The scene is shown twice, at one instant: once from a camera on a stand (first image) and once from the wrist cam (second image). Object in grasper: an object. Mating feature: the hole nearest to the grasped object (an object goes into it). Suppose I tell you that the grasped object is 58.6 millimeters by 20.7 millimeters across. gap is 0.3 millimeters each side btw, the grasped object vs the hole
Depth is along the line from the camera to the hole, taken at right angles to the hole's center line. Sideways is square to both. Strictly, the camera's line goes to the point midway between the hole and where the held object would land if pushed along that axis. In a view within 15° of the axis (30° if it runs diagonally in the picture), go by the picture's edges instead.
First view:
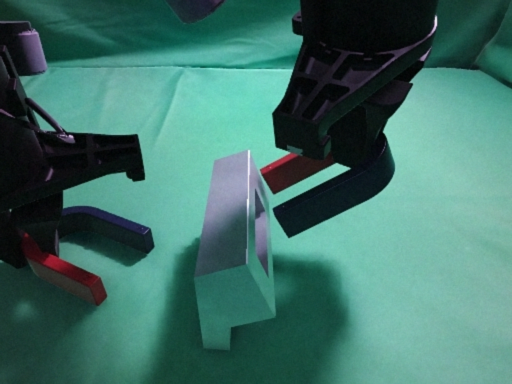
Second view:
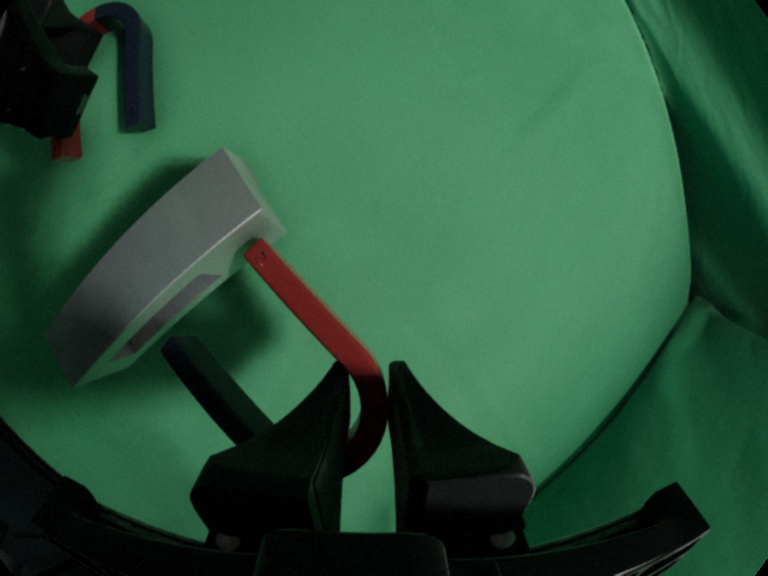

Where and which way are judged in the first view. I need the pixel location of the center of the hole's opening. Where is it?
(261, 229)
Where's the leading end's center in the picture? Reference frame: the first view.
(272, 201)
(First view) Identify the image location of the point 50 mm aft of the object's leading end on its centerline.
(342, 166)
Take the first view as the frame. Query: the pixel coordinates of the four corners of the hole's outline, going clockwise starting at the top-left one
(254, 187), (265, 211), (268, 279), (255, 253)
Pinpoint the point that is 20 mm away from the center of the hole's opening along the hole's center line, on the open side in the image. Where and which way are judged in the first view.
(293, 220)
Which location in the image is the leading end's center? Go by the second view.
(216, 297)
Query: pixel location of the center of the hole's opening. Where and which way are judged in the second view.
(161, 319)
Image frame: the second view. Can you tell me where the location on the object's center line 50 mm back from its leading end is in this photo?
(304, 398)
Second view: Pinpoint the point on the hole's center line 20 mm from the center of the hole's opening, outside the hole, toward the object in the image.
(188, 361)
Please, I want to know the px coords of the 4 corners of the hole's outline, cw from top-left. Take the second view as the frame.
(107, 362), (199, 273), (222, 275), (135, 353)
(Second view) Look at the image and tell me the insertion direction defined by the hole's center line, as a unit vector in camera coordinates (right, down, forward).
[-0.59, -0.81, -0.07]
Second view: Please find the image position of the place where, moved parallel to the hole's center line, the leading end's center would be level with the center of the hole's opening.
(205, 281)
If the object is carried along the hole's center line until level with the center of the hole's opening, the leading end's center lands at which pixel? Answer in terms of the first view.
(261, 204)
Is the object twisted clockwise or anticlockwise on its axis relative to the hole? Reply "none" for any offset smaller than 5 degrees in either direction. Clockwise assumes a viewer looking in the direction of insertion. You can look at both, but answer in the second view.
none
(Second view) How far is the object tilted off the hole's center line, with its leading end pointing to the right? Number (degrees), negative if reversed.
-4
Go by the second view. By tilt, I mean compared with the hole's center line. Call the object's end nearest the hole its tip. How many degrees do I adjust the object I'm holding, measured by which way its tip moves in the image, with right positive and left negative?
4°
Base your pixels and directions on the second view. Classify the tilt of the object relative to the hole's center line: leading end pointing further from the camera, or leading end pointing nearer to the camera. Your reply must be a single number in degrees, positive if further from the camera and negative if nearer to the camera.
10
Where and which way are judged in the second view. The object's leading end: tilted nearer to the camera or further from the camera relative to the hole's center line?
Further
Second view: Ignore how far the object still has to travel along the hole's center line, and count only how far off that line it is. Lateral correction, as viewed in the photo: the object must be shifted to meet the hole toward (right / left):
Left
